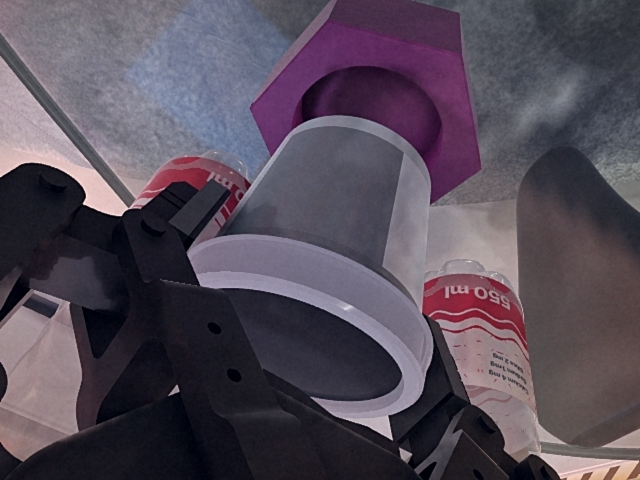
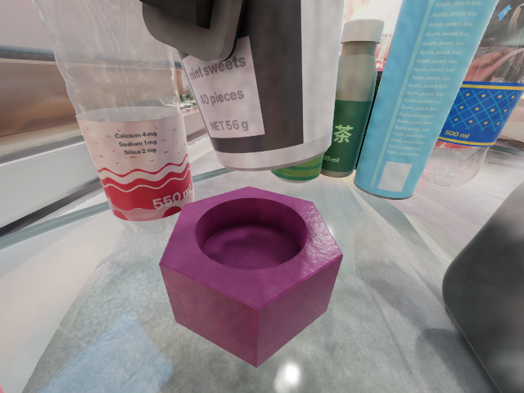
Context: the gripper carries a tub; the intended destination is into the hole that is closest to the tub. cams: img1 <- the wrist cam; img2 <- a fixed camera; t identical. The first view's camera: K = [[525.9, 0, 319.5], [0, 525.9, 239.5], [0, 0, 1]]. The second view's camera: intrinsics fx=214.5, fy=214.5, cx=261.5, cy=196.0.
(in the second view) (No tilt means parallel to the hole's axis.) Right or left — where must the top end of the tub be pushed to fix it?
It must be pushed to the right.

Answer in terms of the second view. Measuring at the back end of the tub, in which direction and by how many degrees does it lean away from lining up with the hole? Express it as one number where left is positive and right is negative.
+11°

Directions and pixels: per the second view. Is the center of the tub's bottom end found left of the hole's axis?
no

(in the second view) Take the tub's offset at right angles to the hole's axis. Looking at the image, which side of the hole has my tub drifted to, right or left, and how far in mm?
Right, 10 mm

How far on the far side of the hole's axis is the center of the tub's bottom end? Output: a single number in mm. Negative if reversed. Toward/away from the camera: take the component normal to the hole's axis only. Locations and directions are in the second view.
3

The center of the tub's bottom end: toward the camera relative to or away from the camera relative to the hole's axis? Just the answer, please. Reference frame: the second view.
away

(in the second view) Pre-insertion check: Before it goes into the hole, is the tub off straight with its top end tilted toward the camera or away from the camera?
Its top end is tilted 3° away from the camera.

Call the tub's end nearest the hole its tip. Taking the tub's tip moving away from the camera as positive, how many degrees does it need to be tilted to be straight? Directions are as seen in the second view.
3°
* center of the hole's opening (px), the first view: (365, 139)
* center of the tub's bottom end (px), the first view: (353, 176)
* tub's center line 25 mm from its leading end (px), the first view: (333, 231)
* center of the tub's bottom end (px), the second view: (273, 151)
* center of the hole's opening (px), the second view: (252, 225)
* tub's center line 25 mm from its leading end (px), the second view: (265, 93)
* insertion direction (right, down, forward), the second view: [-0.03, 0.87, 0.50]
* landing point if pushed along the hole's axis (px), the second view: (269, 223)
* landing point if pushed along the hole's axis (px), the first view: (367, 117)

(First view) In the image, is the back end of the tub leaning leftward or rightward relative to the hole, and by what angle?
Leftward, 5°
